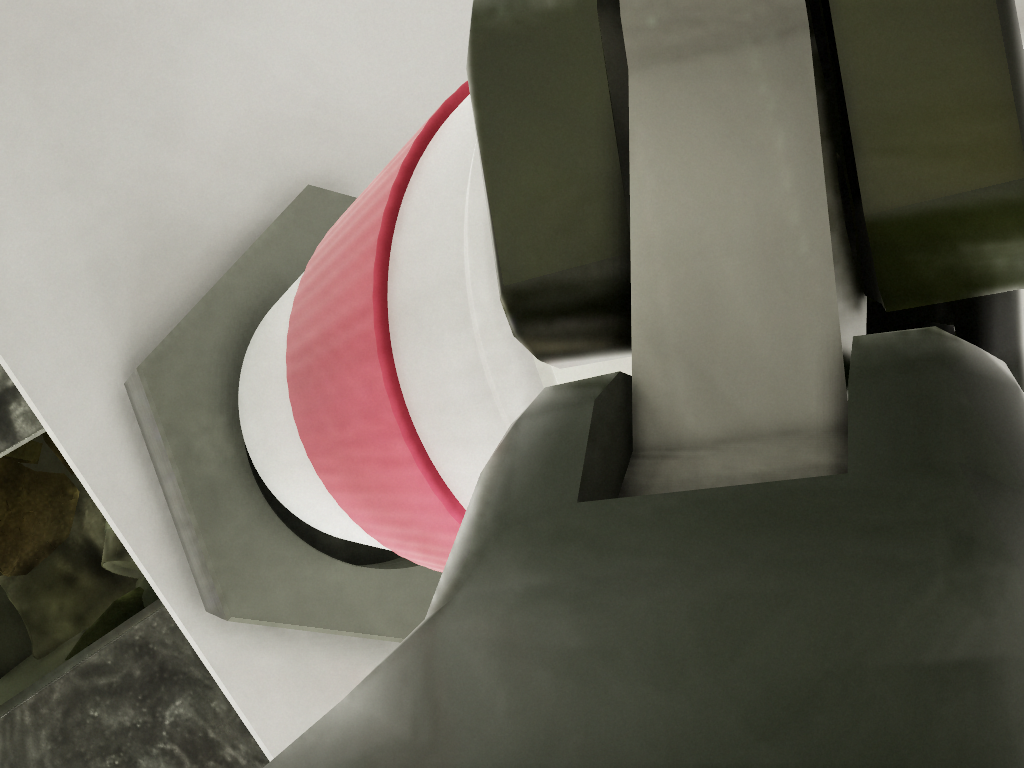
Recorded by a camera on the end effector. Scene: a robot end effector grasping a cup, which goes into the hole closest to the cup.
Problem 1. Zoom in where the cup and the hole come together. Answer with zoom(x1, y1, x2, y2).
zoom(170, 140, 720, 690)
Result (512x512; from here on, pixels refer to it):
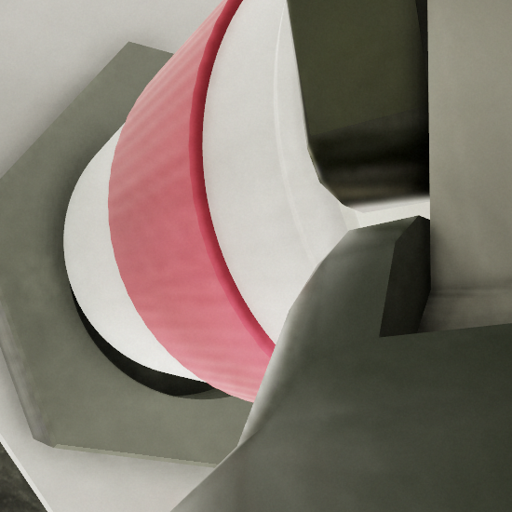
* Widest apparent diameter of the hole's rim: 275 px
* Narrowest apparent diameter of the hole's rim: 262 px
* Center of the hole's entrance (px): (206,260)
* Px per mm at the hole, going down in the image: 3.8
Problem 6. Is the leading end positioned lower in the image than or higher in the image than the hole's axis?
Higher
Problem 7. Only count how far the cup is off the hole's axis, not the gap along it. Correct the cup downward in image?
Yes
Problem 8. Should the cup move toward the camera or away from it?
away
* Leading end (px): (193,244)
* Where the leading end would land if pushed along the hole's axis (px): (190,245)
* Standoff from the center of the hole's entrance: 2.9 mm
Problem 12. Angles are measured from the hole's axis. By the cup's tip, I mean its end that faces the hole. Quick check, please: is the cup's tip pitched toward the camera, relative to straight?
Yes
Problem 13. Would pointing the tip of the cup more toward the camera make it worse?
Yes
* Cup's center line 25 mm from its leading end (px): (228,233)
